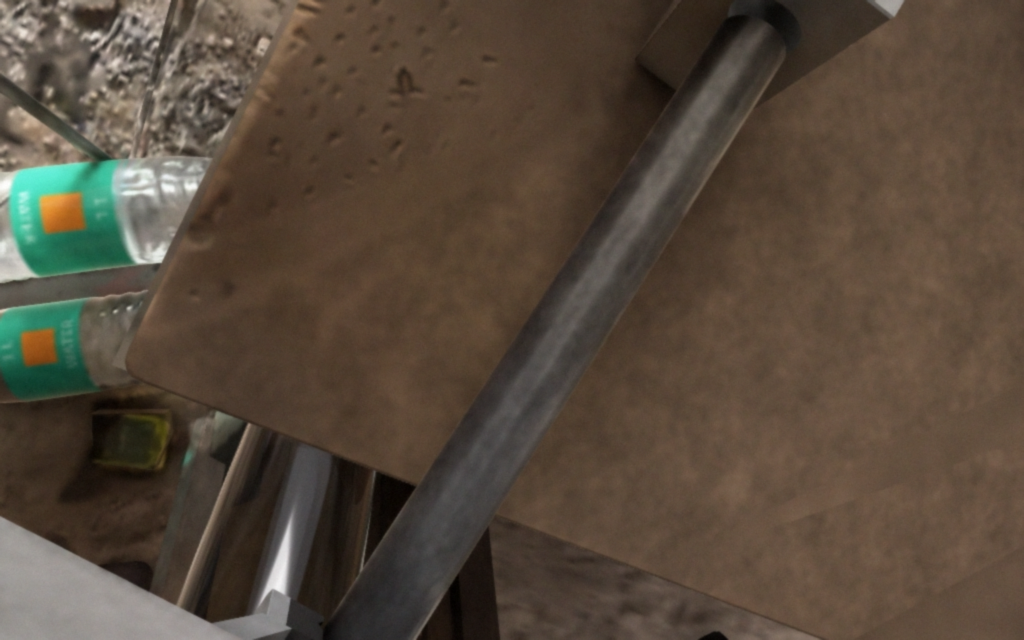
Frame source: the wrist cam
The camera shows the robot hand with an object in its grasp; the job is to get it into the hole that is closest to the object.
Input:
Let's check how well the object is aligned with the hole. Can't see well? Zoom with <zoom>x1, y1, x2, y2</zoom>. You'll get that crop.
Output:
<zoom>590, 0, 940, 350</zoom>
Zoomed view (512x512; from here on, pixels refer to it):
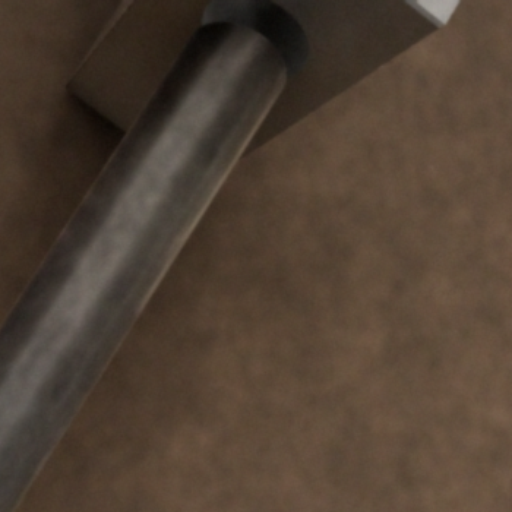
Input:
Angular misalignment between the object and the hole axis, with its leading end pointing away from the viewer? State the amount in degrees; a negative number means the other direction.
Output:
1
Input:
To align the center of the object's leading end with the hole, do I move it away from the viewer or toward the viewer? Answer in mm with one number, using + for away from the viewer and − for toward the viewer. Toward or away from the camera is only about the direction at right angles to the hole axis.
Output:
-4
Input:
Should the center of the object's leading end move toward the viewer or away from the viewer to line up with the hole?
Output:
Toward
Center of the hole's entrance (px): (254, 37)
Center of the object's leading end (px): (237, 61)
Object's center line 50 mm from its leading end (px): (101, 270)
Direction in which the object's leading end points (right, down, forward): [0.55, -0.83, 0.12]
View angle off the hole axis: 54 degrees
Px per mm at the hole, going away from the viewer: 3.6
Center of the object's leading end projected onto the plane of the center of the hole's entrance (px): (245, 47)
